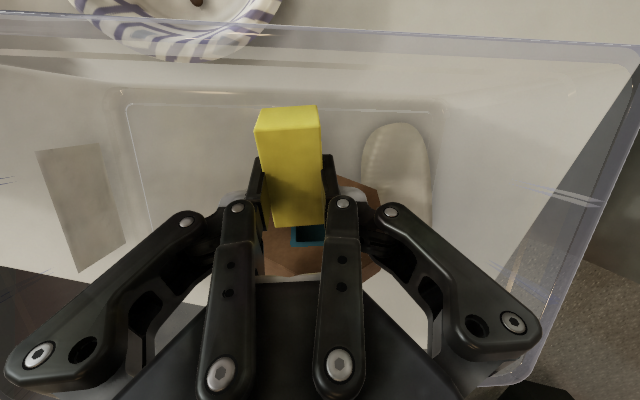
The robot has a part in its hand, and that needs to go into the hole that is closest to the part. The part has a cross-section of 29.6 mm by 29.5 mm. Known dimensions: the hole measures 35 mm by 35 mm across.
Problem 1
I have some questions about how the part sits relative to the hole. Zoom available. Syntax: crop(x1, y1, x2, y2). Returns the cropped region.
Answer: crop(240, 60, 430, 250)
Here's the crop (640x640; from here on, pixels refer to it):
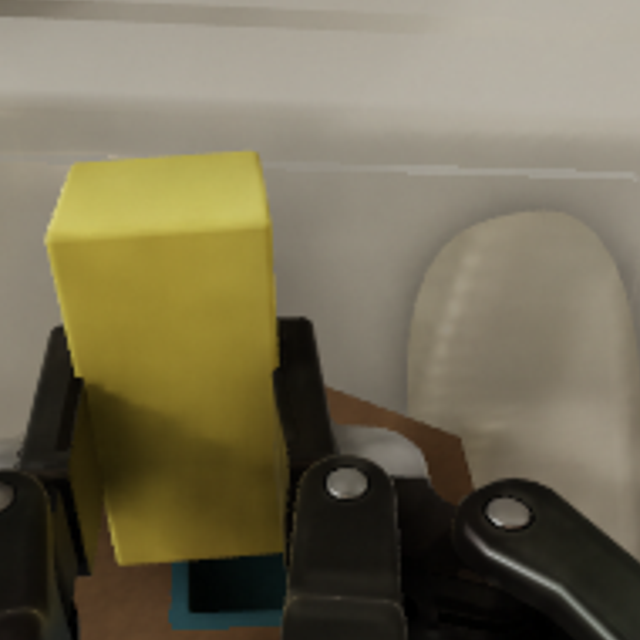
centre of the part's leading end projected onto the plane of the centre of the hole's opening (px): (203, 530)
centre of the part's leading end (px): (202, 506)
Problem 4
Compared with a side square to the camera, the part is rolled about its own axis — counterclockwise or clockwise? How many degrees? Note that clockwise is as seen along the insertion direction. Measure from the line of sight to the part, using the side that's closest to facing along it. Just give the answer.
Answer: 4.5° clockwise
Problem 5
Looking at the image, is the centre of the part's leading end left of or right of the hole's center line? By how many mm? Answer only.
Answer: 14.5 mm left
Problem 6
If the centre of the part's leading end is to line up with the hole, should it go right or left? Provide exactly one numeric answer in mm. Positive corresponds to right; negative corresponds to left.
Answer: 14.5
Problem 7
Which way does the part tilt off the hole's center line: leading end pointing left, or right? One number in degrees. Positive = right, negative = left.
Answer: 5.2
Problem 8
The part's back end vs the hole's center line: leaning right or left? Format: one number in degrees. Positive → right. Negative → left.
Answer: -5.2
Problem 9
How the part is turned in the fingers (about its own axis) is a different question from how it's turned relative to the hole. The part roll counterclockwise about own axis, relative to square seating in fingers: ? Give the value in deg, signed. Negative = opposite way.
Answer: 0.5
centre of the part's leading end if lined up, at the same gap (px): (279, 507)
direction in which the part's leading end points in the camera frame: [0.05, 0.78, 0.62]
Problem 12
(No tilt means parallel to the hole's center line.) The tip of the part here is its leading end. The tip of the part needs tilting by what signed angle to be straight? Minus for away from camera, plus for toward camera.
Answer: -12.9°
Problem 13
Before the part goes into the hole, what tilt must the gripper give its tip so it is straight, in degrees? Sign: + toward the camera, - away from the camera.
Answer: -12.9°
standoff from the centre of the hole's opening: 7.7 mm
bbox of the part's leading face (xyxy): [117, 453, 287, 569]
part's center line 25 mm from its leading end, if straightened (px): (199, 416)
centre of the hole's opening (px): (277, 531)
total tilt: 13.9°
